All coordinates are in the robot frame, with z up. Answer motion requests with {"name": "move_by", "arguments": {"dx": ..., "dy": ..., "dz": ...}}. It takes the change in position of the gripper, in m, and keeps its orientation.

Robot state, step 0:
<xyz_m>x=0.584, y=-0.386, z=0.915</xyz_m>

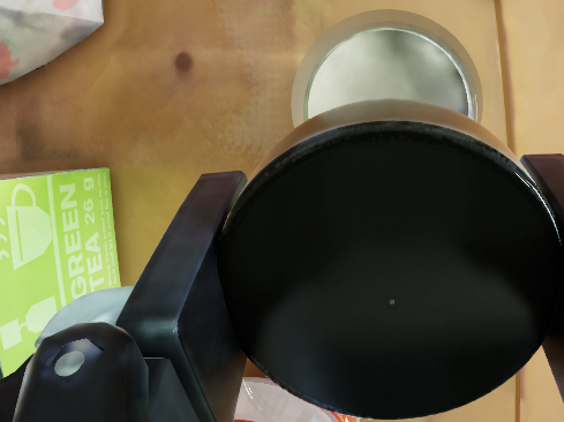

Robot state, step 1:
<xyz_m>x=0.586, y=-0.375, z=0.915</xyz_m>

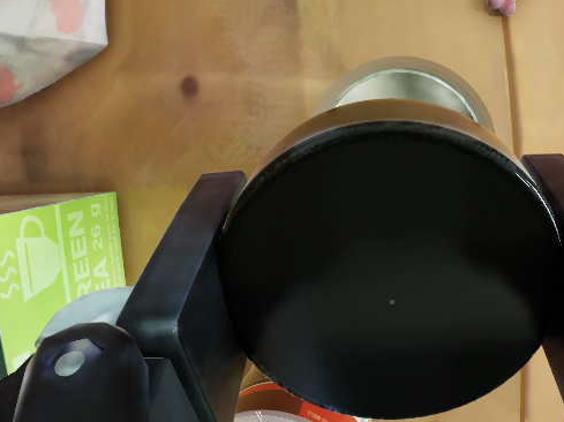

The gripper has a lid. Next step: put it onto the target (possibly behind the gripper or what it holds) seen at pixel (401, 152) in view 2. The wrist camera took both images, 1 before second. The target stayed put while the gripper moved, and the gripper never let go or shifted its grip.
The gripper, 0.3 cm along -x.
{"name": "move_by", "arguments": {"dx": -0.003, "dy": 0.000, "dz": 0.000}}

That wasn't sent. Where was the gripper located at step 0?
x=0.584, y=-0.386, z=0.915

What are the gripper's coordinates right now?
x=0.586, y=-0.375, z=0.915
